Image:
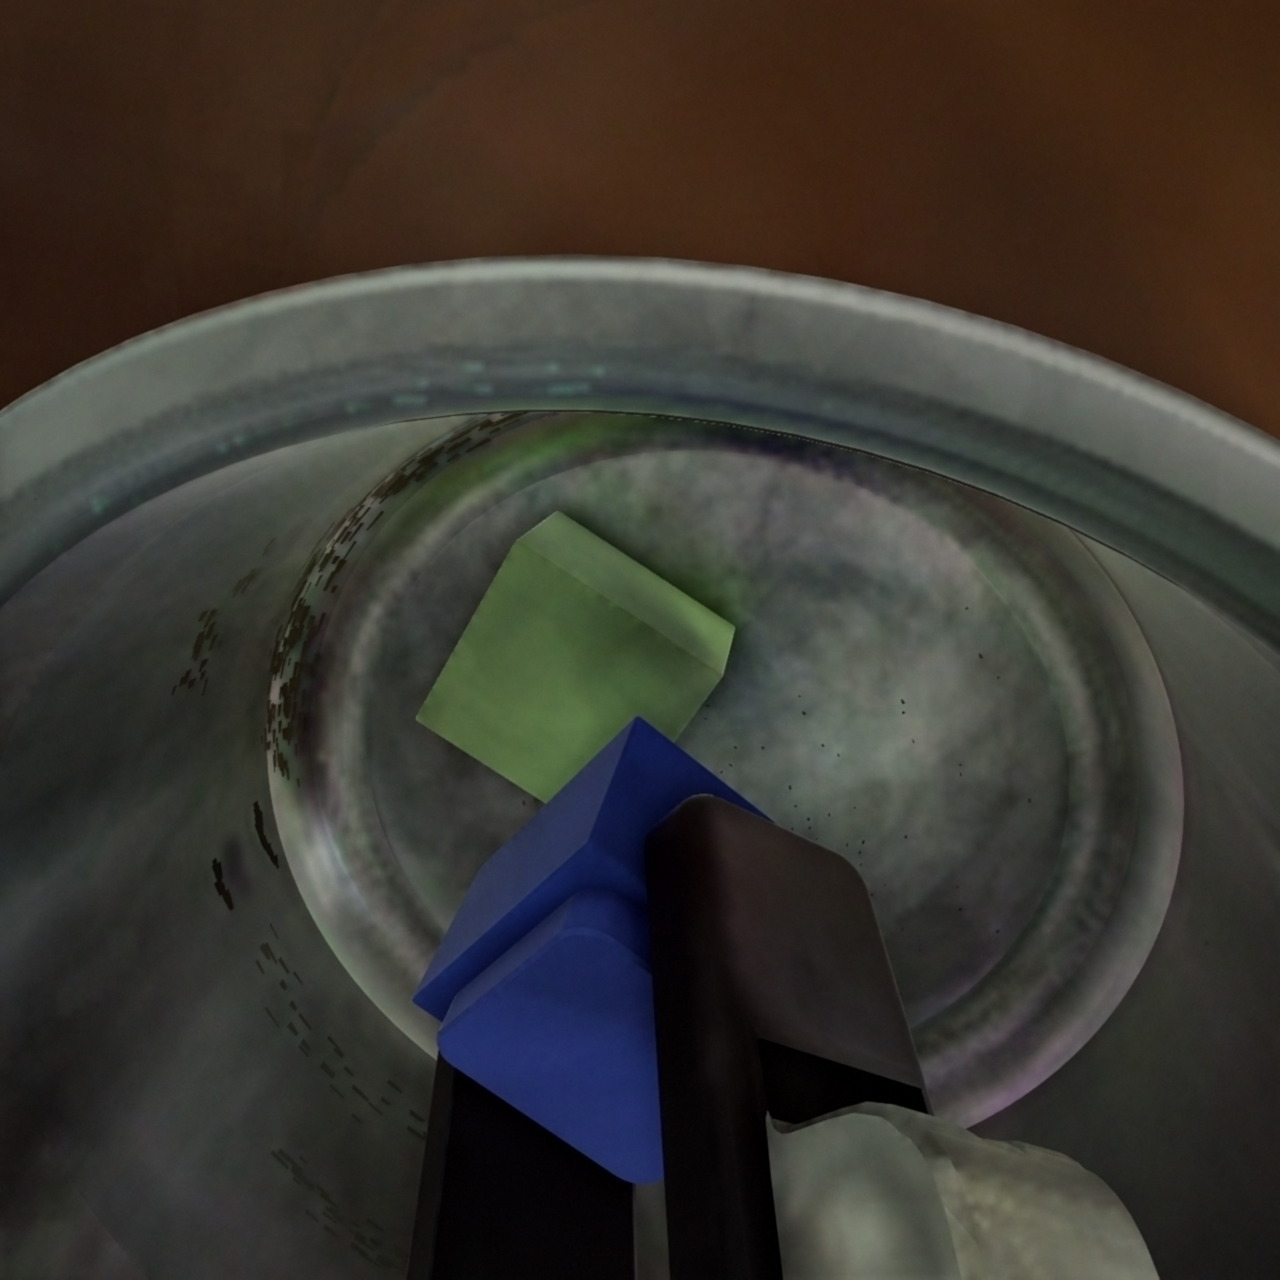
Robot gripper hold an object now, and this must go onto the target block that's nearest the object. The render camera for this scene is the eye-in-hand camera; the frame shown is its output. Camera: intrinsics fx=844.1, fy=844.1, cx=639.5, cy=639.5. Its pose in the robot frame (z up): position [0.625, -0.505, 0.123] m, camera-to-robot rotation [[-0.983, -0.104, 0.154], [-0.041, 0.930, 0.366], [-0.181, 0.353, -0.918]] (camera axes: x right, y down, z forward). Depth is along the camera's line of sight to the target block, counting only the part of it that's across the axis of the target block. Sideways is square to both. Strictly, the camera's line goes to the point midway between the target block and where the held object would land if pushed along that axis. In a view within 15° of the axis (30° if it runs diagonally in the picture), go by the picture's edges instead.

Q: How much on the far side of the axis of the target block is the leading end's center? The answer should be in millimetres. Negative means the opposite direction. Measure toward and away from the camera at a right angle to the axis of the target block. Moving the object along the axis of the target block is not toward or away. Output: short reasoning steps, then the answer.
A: Leading end at (662, 879), target block at (560, 699)
Gap along the axis ≈ 21.4 mm
Pushed straight on, it lands at (687, 782)
Its miss has a component of 26.3 px further from the camera
Scale that way ≈ 6.45 px/mm
Offset = 26.3 / 6.45 = 4.1 mm
Answer: 4.1
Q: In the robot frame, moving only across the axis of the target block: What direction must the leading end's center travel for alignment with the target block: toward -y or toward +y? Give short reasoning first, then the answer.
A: Move to the right ≈ -20.2 mm, along [-0.95, 0.32, 0.00]
Move further from the camera ≈ -4.1 mm, along [0.32, 0.95, 0.00]
y: -20.2 × 0.32 + -4.1 × 0.95 = -10.4 mm
Answer: -y
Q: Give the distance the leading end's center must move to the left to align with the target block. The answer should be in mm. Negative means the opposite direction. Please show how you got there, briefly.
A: Leading end at (662, 879), target block at (560, 699)
Gap along the axis ≈ 21.4 mm
Pushed straight on, it lands at (687, 782)
Its miss has a component of 149.2 px to the right
Scale that way ≈ 7.4 px/mm
Offset = 149.2 / 7.4 = 20.2 mm
Answer: 20.2
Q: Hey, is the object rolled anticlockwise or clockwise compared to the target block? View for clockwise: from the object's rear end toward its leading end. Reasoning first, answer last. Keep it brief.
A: Across its leading end, its midline runs from (552, 796) to (768, 958)
Matched to the target block, that would run from (542, 807) to (780, 949)
So it's rolled about 8° clockwise
Answer: Clockwise
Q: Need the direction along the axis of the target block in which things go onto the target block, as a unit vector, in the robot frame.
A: [0.00, 0.00, -1.00]
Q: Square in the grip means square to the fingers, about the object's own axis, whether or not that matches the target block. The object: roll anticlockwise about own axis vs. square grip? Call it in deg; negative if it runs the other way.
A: -1
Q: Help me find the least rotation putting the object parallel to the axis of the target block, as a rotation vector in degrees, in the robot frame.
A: [8, -2, 0]
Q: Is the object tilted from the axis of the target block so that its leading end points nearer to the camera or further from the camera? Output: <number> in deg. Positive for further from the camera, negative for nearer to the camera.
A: -8
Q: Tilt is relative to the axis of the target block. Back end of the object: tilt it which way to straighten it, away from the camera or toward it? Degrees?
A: Toward the camera, 8°
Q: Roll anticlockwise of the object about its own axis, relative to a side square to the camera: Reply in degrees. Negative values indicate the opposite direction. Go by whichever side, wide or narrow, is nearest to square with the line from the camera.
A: -28
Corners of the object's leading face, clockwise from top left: (479, 867), (638, 712), (868, 893), (682, 1013)
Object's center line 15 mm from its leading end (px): (633, 990)
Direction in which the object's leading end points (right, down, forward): [0.22, -0.48, 0.85]
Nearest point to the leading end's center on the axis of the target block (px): (509, 779)
